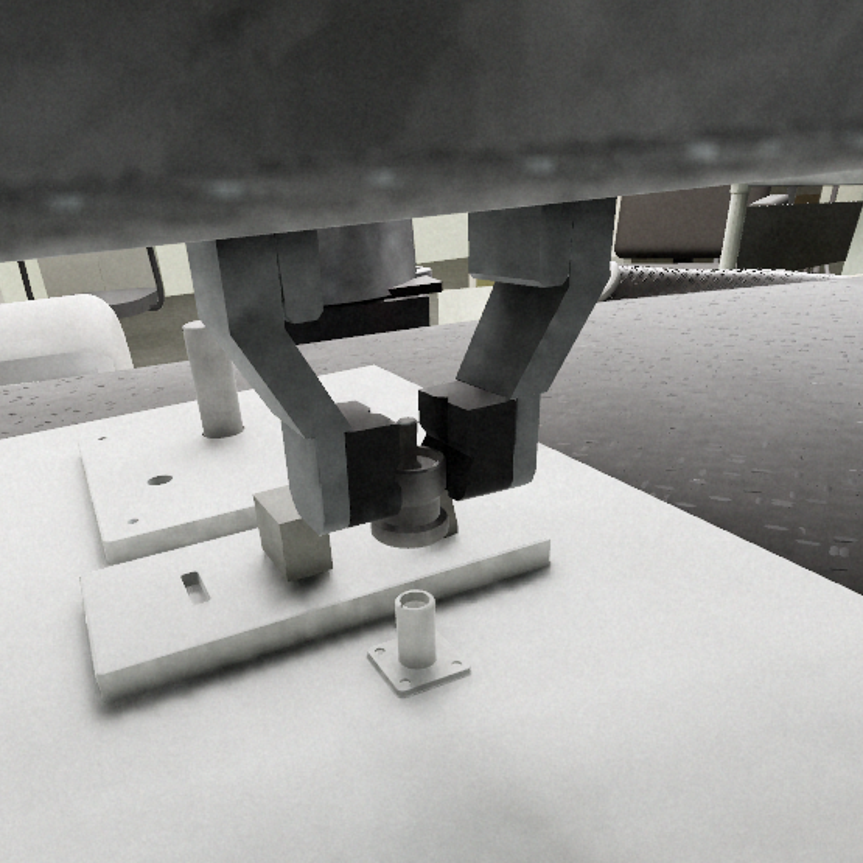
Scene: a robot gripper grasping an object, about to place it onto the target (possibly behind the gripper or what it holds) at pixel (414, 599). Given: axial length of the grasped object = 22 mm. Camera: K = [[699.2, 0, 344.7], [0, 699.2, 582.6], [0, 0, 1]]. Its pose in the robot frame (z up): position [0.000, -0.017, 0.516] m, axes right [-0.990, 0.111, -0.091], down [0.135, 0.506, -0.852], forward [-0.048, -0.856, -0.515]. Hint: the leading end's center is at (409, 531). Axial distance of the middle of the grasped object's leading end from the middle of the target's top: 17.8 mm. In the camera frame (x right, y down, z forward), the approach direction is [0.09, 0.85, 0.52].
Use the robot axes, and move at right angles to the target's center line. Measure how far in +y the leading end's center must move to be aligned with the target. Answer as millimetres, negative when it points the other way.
-3
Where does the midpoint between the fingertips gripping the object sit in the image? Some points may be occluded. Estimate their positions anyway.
(412, 505)
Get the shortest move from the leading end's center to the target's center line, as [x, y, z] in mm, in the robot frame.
[-1.0, -3.2, 0.0]
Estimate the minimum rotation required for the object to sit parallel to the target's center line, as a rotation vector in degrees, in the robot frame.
[0, 1, 0]
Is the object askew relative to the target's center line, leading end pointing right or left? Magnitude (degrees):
1 degree left
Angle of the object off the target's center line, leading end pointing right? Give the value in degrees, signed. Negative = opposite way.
-1
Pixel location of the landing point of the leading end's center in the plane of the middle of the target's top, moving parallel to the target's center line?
(413, 608)
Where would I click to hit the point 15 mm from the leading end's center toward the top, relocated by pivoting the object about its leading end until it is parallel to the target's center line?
(405, 457)
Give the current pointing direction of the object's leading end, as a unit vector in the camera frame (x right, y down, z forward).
[0.07, 0.85, 0.52]
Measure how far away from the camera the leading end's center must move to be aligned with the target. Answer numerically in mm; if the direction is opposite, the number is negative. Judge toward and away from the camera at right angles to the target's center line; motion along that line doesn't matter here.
3
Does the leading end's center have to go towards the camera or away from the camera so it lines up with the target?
Away
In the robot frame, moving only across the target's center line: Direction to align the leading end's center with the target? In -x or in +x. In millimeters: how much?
1 mm -x
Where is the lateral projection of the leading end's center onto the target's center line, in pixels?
(411, 523)
